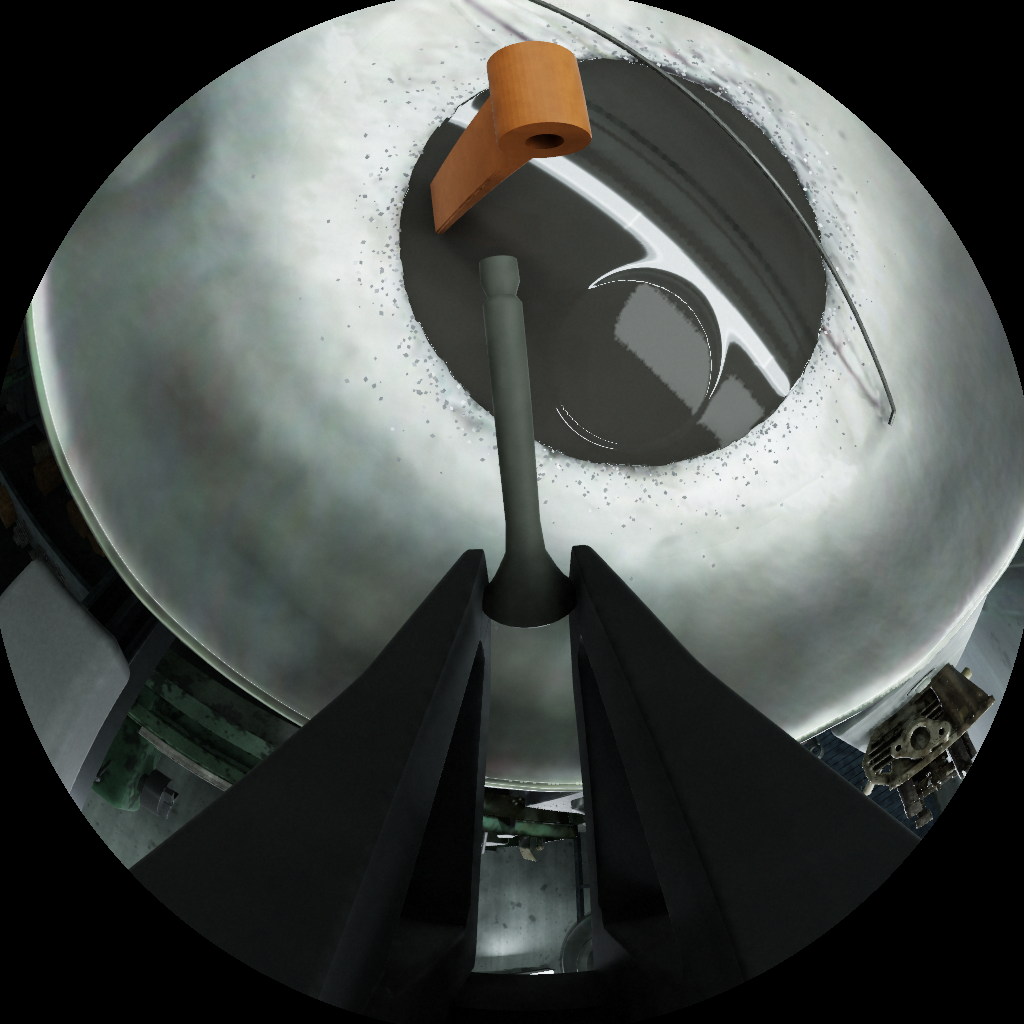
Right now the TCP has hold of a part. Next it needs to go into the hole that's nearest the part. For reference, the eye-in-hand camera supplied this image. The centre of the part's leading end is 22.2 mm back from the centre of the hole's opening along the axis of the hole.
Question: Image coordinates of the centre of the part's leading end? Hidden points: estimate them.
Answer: [498, 261]
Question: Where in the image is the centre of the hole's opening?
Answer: [544, 141]
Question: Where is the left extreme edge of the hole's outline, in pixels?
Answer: [524, 143]
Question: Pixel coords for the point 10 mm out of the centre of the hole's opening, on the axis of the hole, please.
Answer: [551, 194]
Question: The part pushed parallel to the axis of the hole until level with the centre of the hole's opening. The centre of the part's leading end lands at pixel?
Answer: [481, 119]
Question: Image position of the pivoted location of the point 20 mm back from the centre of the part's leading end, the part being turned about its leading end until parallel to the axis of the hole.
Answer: [513, 405]
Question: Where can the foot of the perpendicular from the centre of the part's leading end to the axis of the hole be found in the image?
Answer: [559, 265]
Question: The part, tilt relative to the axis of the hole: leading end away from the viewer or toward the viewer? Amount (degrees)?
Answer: Away, 9°
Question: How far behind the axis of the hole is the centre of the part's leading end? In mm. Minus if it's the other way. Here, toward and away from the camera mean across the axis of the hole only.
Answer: -9.8
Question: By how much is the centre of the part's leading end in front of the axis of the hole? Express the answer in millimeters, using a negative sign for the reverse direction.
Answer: +9.8
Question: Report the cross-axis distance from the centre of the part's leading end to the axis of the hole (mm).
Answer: 12.9 mm
